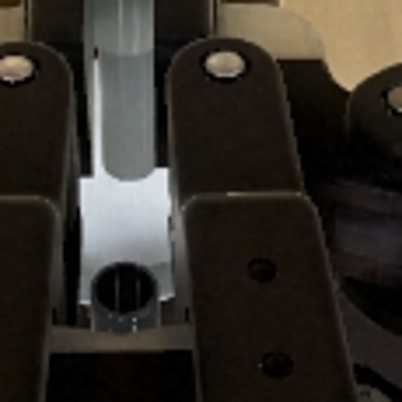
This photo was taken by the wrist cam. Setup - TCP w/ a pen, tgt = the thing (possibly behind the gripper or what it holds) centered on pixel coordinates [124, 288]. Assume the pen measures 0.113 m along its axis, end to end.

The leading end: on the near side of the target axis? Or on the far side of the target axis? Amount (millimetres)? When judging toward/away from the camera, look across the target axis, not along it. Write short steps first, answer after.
Leading end at (129, 160), target at (124, 288)
Gap along the axis ≈ 35.2 mm
Pushed straight in, it lands at (135, 308)
Its miss has a component of 20.4 px to the near side
Scale that way ≈ 4.77 px/mm
Offset = 20.4 / 4.77 = 4.3 mm
Answer: near side, 4.3 mm
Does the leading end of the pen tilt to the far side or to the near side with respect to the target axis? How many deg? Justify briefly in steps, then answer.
If it were straight, the pen would be seen about 45° from end-on
It's seen about 45° from end-on
Its back end leans 45 - 45 = 0°
Answer: 0°
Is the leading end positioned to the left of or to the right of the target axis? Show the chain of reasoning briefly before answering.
Leading end at (129, 160), target at (124, 288)
Gap along the axis ≈ 35.2 mm
Pushed straight in, it lands at (135, 308)
Its miss has a component of 10.5 px right
Scale that way ≈ 5.72 px/mm
Offset = 10.5 / 5.72 = 1.8 mm
Answer: right
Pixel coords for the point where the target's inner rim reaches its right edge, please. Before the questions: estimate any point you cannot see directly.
(153, 287)
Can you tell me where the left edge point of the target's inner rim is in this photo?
(94, 290)
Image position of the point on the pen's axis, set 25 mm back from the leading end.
(127, 37)
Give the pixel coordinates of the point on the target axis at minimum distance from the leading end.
(117, 141)
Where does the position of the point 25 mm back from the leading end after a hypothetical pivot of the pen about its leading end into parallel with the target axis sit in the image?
(125, 37)
